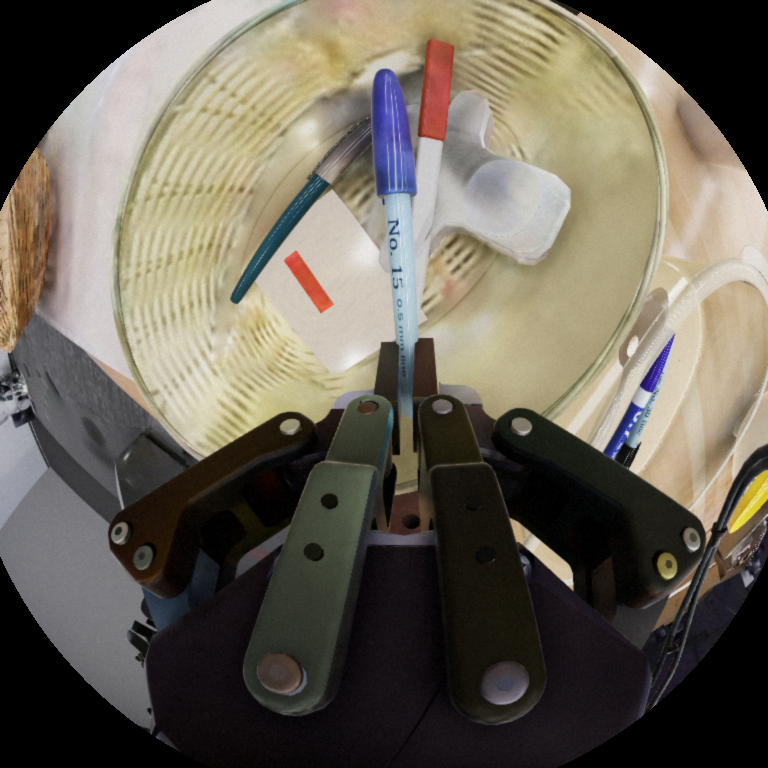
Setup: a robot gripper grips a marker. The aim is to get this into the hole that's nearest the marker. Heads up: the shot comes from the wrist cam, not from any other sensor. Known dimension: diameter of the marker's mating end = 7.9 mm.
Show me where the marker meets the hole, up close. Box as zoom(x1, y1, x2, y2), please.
zoom(290, 310, 520, 540)
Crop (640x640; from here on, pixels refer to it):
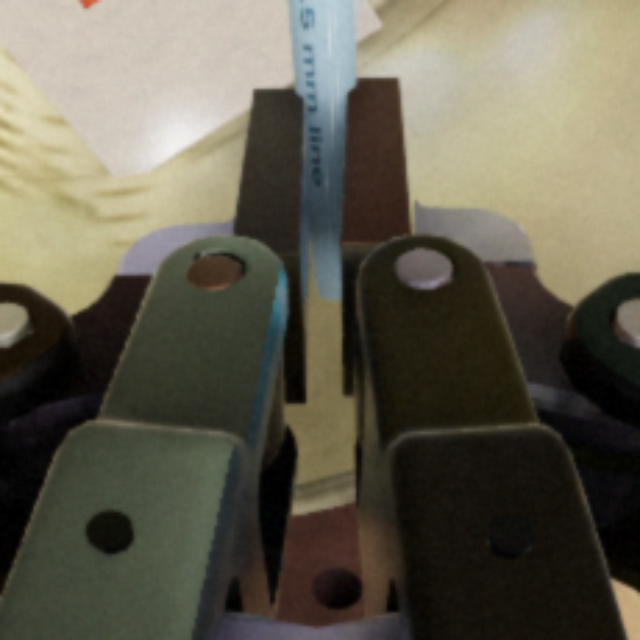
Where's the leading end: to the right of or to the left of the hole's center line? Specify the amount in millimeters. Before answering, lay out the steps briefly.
Leading end at [335, 294], hole at [337, 588]
Gap along the axis ≈ 72.0 mm
Pushed straight in, it lands at [313, 569]
Its miss has a component of 25.5 px to the left
Scale that way ≈ 4.86 px/mm
Offset = 25.5 / 4.86 = 5.2 mm
Final answer: left, 5.2 mm
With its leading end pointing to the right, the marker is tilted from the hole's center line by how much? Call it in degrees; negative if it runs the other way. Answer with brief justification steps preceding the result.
Leading end at [335, 294]
30 mm back along its center line: [327, 101]
If it were straight, that would be at [346, 107]
The difference has a component of 19.7 px to the left
At about 7.59 px/mm, that's 19.7 / 7.59 = 2.6 mm
Its tail end leans asin(2.6 / 30) = 5° that way, so its leading end points to the right
Final answer: 5
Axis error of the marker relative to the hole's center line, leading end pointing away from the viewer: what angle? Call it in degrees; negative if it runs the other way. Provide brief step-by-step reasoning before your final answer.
Leading end at [335, 294]
30 mm back along its center line: [327, 101]
If it were straight, that would be at [346, 107]
The difference has a component of 5.5 px away from the viewer
At about 2.95 px/mm, that's 5.5 / 2.95 = 1.9 mm
Its tail end leans asin(1.9 / 30) = 4° that way, so its leading end points toward the viewer
Final answer: -4
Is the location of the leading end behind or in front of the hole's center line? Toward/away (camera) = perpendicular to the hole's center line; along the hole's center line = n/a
behind
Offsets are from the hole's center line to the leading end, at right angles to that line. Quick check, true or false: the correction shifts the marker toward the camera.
True
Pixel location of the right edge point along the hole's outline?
[362, 590]
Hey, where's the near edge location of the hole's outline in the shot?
[335, 609]
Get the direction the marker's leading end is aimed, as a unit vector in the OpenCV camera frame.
[0.07, 0.90, 0.44]
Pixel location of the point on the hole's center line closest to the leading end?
[369, 313]
